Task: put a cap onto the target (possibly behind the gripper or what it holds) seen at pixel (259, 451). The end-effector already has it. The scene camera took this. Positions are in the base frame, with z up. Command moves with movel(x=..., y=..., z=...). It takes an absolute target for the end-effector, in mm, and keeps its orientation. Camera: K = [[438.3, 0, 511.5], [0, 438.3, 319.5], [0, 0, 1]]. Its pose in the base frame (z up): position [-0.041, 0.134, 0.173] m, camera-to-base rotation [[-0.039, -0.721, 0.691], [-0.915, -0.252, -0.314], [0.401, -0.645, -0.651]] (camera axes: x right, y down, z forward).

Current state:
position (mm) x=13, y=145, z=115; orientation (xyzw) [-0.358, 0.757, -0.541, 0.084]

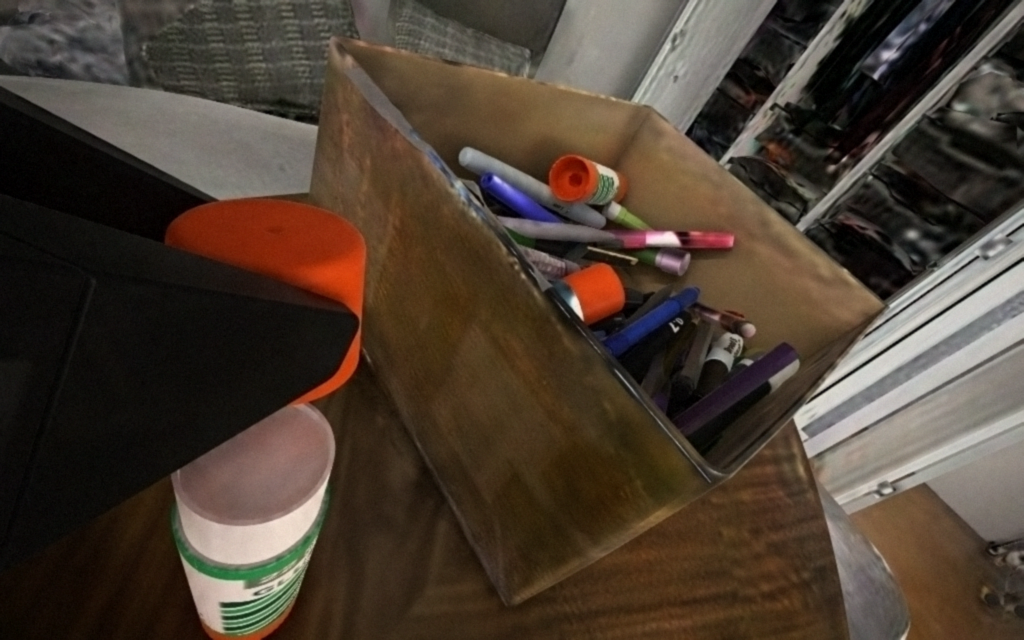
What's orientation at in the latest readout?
[-0.358, 0.757, -0.541, 0.084]
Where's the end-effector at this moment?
x=13, y=145, z=115
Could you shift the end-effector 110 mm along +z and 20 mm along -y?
movel(x=13, y=125, z=225)
